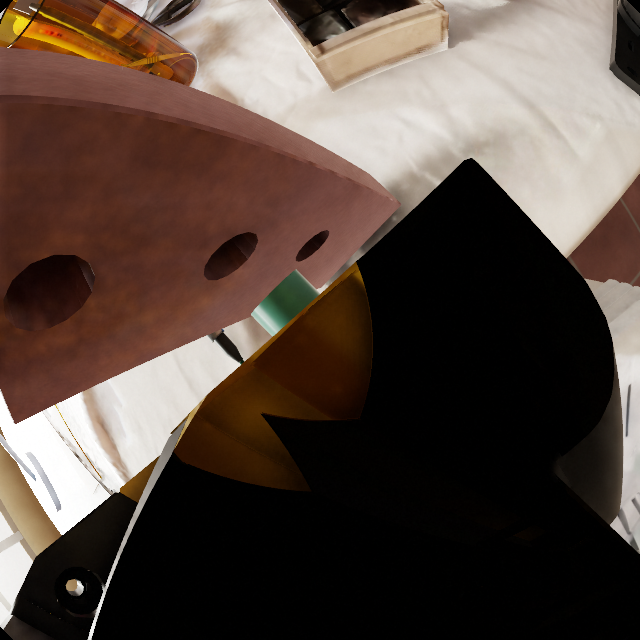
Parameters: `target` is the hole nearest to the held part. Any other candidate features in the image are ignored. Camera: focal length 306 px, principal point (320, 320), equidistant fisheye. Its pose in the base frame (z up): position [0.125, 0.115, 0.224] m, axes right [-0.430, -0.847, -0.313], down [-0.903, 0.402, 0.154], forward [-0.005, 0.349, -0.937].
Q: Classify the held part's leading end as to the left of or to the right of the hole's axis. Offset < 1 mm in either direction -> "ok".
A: Right

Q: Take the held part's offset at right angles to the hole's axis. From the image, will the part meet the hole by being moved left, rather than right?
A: Yes

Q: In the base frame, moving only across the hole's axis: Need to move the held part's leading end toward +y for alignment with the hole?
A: Yes

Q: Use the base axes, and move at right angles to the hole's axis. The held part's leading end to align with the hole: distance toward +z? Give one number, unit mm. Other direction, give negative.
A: -1.4

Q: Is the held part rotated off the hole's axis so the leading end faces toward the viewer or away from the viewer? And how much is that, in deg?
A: 11° toward

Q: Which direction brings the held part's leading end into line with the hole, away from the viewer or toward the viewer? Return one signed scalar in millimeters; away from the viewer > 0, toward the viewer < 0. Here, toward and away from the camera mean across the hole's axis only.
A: 2.5

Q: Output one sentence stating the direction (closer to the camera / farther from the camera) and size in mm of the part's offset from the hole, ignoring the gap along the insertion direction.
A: The part is 2.5 mm closer to the camera.

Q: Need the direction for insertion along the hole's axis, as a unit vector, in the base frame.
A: [0.96, 0.29, 0.00]

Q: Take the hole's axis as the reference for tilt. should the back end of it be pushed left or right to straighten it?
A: left

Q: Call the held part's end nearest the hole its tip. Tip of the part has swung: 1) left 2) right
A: 1

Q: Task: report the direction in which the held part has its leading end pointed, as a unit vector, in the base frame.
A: [0.94, 0.28, 0.20]

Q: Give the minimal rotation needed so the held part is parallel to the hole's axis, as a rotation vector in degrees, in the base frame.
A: [-3, 11, 1]

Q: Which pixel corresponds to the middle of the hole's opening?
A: (231, 257)

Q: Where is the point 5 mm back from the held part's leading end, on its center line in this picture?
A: (287, 306)

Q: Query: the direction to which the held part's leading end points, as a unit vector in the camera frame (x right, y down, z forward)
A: [-0.70, -0.71, -0.09]

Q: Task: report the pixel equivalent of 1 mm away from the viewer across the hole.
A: 1.6

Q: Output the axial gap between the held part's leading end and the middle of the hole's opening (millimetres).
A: 14.9

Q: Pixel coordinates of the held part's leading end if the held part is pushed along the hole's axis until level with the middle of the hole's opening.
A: (235, 248)

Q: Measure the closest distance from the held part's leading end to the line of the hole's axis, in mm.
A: 3.4
